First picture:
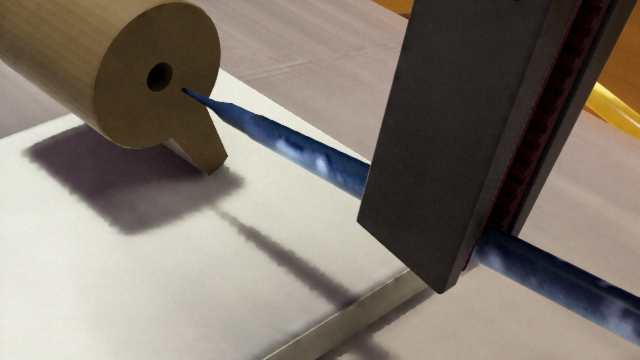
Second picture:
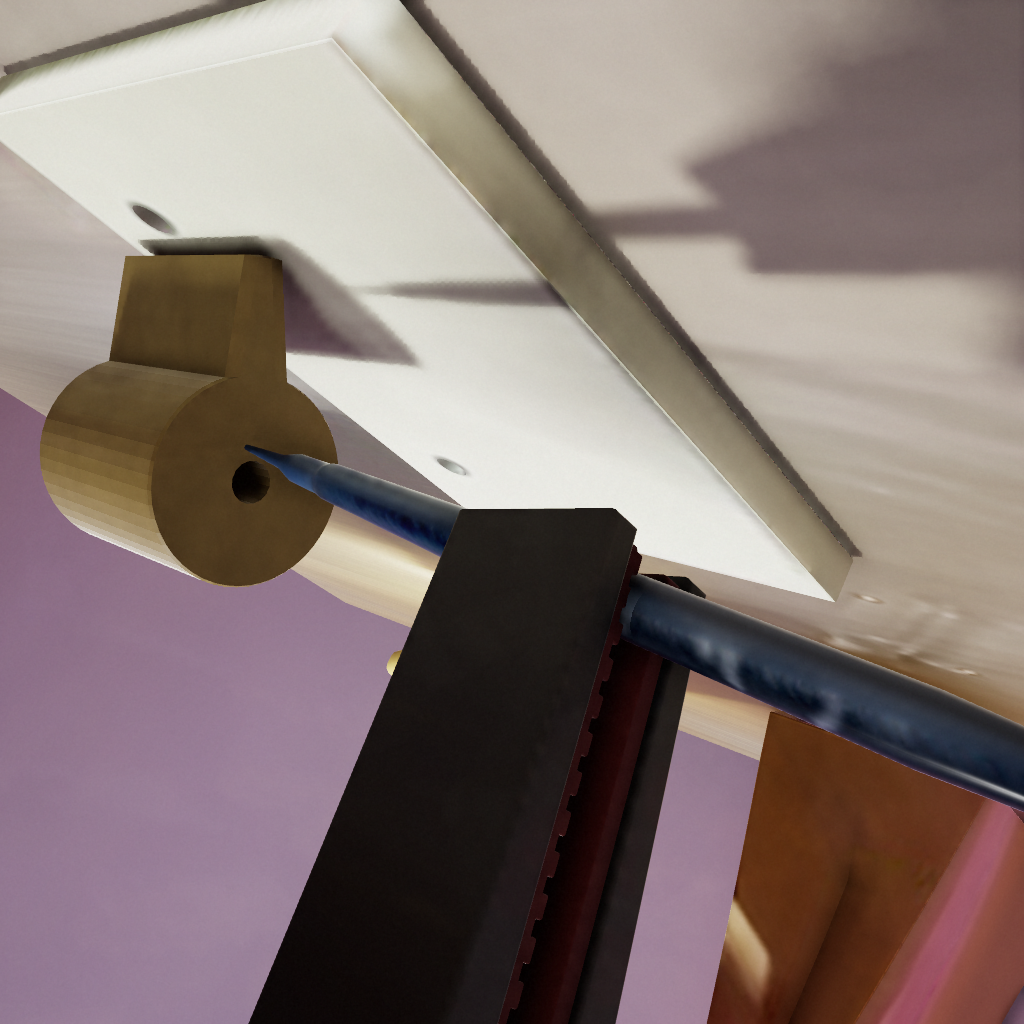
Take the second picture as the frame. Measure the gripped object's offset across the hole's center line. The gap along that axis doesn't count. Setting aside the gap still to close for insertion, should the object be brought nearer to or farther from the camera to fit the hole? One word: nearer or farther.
farther
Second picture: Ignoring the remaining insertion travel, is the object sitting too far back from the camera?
No.
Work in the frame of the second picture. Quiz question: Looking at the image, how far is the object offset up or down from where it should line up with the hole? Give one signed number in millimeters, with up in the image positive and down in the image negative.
+5.7 mm
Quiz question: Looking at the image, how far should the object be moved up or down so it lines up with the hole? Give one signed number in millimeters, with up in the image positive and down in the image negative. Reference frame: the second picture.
-5.7 mm
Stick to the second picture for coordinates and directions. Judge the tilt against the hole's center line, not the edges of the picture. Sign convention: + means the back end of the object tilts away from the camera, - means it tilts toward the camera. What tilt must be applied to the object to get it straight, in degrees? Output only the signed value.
+2
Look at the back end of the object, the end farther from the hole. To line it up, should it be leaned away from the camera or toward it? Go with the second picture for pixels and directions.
Away
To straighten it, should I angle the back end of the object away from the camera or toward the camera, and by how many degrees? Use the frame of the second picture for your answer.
Away from the camera, 2 degrees
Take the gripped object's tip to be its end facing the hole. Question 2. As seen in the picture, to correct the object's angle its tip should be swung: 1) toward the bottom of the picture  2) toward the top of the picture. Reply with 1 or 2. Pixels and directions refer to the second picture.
1
